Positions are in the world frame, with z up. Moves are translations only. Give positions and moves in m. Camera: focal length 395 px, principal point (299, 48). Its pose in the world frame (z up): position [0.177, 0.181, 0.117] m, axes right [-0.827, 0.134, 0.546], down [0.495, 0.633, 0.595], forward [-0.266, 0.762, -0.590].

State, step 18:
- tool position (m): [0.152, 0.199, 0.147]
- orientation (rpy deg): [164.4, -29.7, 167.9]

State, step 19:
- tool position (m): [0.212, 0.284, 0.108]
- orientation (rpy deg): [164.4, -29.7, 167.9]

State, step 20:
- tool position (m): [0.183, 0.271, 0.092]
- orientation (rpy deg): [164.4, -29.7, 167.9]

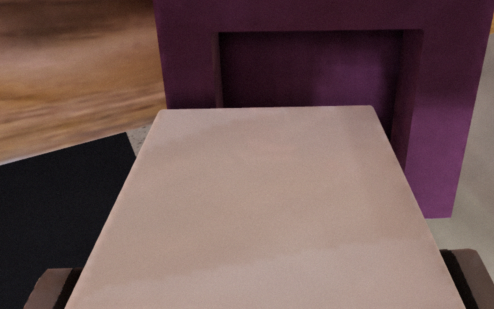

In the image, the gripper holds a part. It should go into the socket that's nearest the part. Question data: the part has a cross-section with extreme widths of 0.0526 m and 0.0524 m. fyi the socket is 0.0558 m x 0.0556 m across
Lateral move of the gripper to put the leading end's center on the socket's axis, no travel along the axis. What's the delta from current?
[-0.017, -0.010, 0.002]

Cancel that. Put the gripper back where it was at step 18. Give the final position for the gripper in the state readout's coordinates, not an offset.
[0.152, 0.199, 0.147]

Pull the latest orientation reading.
[164.4, -29.7, 167.9]
